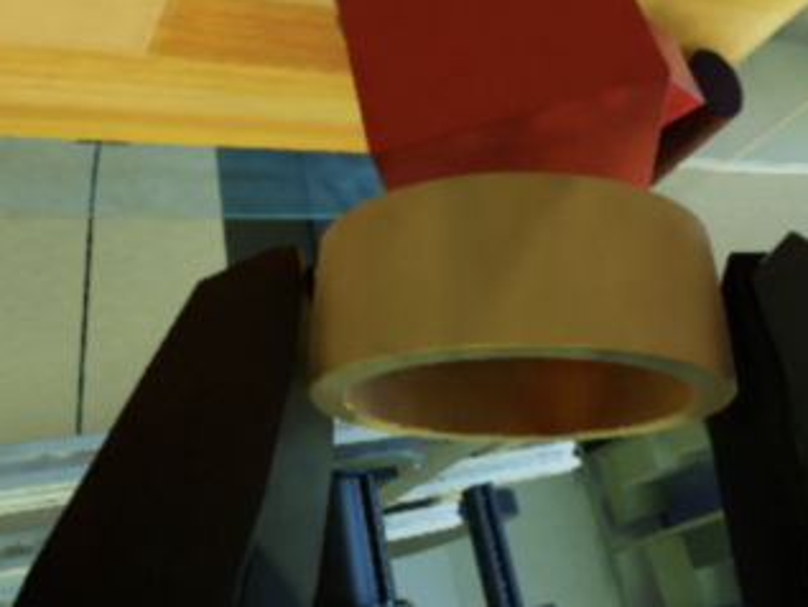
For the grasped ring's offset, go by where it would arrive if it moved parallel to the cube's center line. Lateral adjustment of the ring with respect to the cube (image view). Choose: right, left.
Right

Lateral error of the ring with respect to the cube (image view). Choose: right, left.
Left

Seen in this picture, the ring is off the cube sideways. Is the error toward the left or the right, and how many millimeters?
Toward the left, 4.1 mm

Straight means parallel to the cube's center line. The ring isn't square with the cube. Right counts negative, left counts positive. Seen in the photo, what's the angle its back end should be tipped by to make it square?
-14°

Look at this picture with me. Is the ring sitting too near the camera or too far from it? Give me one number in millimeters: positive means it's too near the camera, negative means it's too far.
-4.8 mm

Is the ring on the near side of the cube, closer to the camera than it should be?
No

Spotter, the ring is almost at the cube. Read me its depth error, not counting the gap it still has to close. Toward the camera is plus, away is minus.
-4.8 mm
